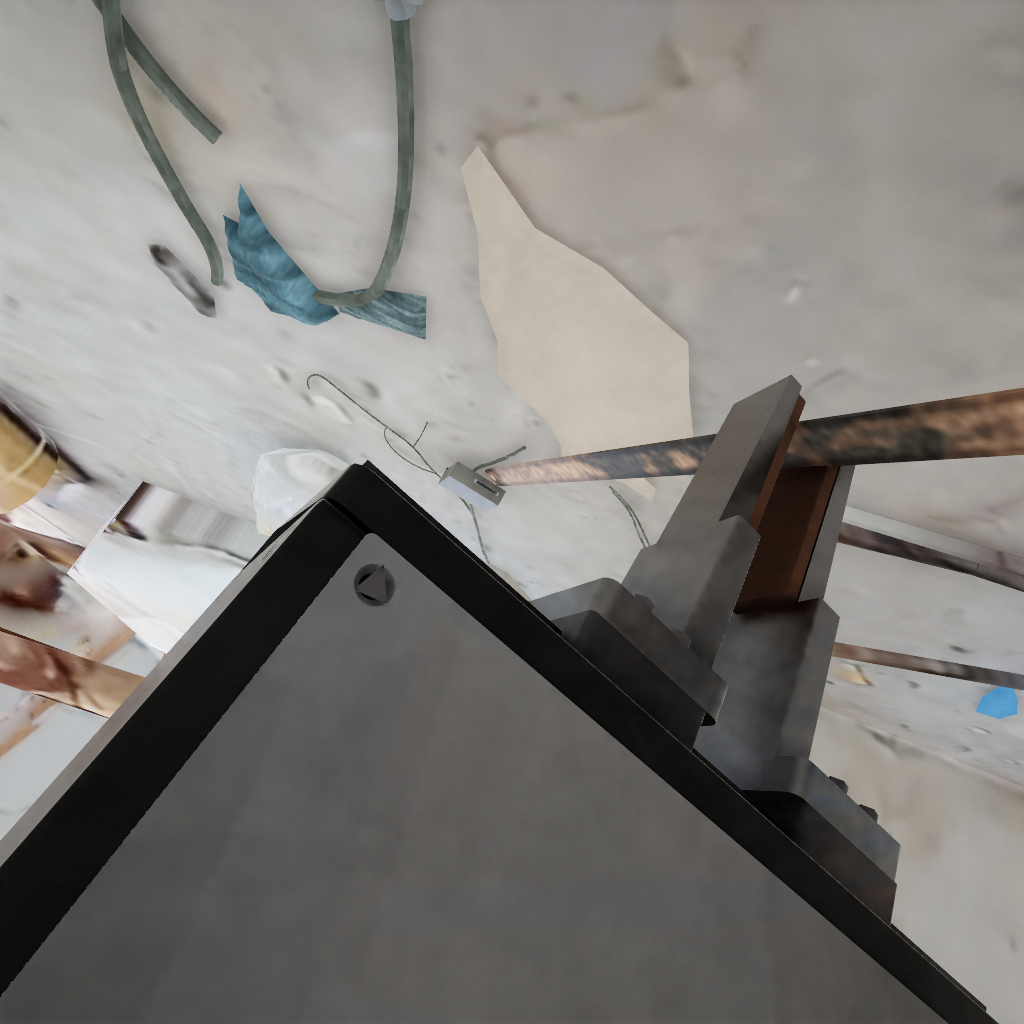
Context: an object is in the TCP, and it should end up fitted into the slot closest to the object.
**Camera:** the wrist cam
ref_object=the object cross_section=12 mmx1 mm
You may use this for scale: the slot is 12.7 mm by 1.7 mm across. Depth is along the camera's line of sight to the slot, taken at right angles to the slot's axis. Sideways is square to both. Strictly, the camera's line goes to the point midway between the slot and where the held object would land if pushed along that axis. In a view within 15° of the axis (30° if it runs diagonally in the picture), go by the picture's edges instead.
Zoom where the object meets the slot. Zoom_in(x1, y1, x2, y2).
zoom_in(440, 440, 540, 540)
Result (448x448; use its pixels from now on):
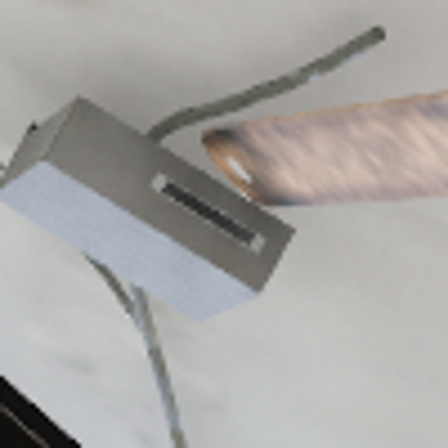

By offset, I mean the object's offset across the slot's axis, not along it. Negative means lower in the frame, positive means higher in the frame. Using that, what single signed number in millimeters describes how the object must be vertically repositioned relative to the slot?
-4 mm

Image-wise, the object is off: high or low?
High

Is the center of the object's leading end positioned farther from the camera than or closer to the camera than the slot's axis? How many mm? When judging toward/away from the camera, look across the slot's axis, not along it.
Farther, 3 mm

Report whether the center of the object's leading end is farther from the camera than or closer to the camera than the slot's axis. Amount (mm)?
Farther, 3 mm

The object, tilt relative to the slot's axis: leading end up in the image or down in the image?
Up

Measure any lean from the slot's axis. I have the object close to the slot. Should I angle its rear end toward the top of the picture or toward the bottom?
Top

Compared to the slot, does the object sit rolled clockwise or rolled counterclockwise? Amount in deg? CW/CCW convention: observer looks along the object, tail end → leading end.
Clockwise, 16°
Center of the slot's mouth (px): [208, 213]
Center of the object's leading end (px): [224, 168]
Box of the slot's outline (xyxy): [160, 179, 256, 246]
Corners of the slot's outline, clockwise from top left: [167, 179], [256, 234], [249, 246], [160, 191]
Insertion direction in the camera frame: [-0.31, 0.11, 0.95]
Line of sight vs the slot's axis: 18°
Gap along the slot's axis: 3 mm
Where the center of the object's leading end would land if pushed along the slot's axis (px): [217, 172]
